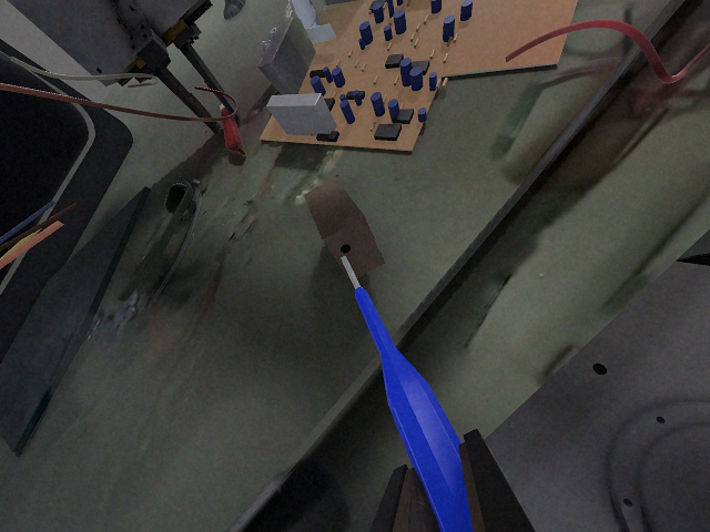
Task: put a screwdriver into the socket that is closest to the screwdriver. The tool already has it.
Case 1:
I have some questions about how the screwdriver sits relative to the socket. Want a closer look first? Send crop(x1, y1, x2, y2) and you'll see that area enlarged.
crop(280, 190, 400, 310)
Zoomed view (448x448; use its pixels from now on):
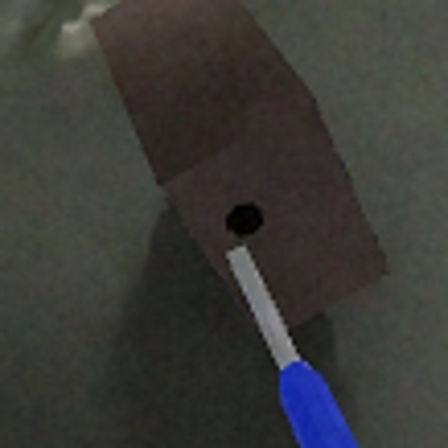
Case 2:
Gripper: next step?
Move the screwdriver 3.4 mm right and 1.4 mm away from the camera. Then guide it straight in.
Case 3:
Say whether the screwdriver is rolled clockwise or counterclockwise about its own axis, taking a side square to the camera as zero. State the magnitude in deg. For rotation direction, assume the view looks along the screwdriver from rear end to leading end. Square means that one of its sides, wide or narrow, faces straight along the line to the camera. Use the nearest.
Unclear from this view: probably between 19° clockwise and 13° counterclockwise. I'd look again from closer, or from another side.
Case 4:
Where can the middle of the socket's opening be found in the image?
(245, 220)
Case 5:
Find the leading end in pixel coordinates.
(235, 249)
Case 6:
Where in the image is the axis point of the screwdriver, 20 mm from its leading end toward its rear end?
(276, 336)
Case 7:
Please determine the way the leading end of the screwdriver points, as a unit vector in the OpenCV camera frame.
[-0.32, -0.62, 0.72]
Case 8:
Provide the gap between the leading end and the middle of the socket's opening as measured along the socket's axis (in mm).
6.8
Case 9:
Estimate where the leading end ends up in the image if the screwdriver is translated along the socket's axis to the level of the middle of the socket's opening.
(222, 223)
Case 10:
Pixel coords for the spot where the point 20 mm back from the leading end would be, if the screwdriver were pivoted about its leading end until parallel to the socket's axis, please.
(278, 337)
